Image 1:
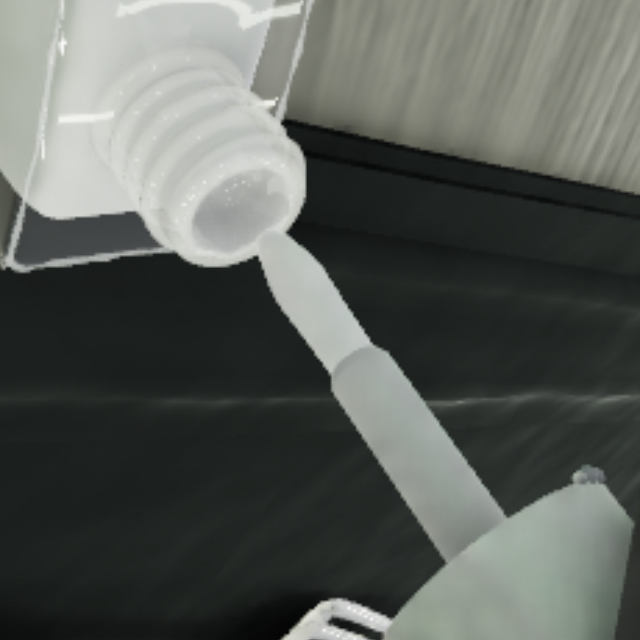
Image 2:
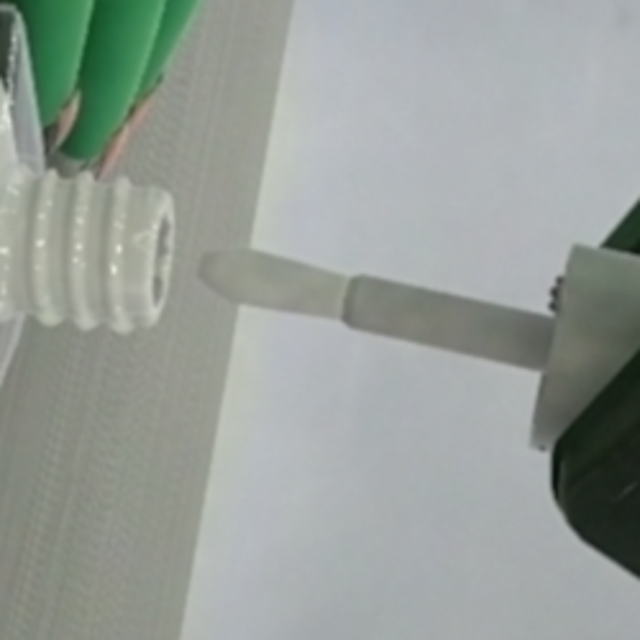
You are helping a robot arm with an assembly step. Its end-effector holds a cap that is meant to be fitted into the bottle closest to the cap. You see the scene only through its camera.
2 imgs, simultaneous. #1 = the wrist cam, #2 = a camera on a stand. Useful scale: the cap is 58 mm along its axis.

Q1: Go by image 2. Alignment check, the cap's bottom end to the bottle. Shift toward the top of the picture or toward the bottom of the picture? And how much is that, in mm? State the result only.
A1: Up, 0.2 mm
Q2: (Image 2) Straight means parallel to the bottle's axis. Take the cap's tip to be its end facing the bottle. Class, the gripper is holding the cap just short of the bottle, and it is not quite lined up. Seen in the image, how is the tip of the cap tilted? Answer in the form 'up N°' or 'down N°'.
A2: up 7°
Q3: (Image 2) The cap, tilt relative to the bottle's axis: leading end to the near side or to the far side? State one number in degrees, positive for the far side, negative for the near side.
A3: +1
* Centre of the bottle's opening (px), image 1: (242,213)
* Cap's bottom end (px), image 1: (268,239)
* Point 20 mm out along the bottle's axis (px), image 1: (394,420)
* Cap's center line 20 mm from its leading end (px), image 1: (428,470)
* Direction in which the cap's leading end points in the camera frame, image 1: [-0.57, -0.69, 0.44]
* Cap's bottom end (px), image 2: (201,266)
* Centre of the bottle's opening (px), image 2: (162,258)
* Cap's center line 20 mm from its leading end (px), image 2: (457,324)
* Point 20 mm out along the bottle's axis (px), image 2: (424,287)
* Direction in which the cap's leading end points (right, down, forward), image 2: [-0.97, -0.21, 0.07]
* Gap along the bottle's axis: 2.9 mm
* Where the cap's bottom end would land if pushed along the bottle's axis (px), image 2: (162,261)
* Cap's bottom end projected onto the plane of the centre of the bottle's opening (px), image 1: (248,212)
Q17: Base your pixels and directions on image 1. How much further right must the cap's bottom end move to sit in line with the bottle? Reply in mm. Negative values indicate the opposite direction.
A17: -0.4
